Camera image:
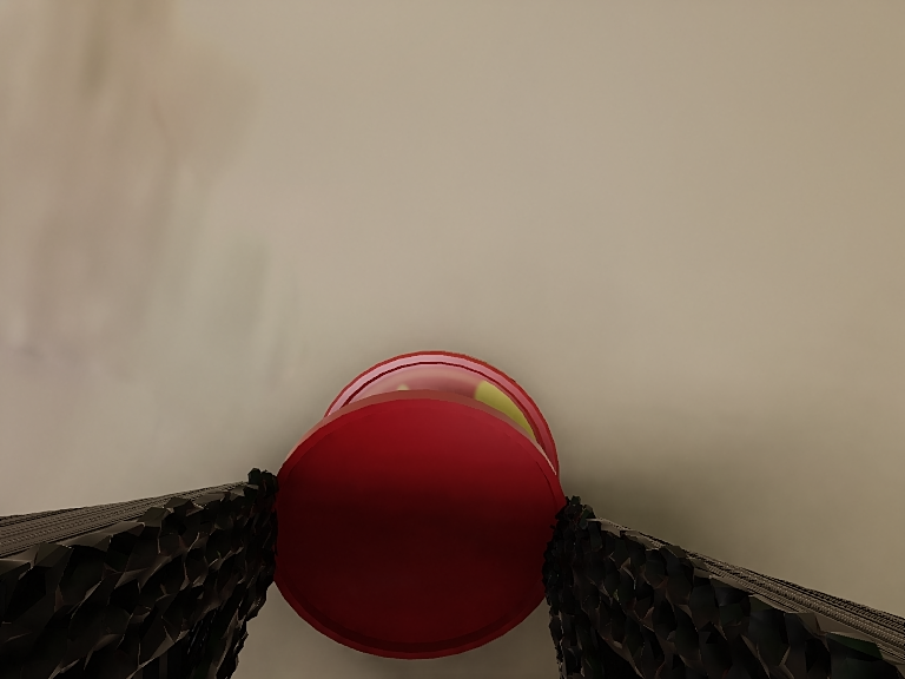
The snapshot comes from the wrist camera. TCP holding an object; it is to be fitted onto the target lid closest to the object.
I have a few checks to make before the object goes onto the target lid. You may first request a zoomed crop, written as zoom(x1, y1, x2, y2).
zoom(190, 199, 670, 679)
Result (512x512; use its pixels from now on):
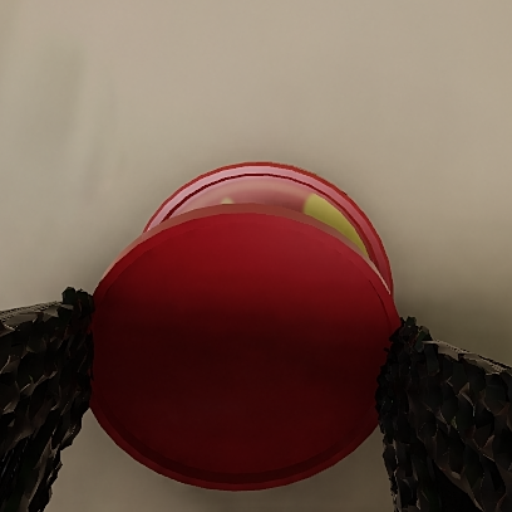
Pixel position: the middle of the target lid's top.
(258, 297)
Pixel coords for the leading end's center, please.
(243, 345)
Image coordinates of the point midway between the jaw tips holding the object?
(242, 353)
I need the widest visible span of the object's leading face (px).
311 px
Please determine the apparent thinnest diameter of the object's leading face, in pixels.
266 px
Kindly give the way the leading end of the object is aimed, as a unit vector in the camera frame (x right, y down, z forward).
[-0.05, -0.29, 0.96]
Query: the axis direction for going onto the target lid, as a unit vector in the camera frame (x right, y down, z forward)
[0.06, -0.03, 1.00]
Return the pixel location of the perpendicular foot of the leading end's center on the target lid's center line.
(250, 322)
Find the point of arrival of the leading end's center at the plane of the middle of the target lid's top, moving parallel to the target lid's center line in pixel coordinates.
(252, 317)
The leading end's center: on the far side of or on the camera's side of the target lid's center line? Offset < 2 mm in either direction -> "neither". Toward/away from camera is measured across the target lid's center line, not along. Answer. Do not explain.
far side
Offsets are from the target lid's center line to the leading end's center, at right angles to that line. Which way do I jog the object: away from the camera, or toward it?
toward
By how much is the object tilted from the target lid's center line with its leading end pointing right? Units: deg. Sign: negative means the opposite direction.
-9.9
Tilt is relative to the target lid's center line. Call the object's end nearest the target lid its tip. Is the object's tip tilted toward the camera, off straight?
Yes.
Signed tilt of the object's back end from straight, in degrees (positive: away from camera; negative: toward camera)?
+12.8°
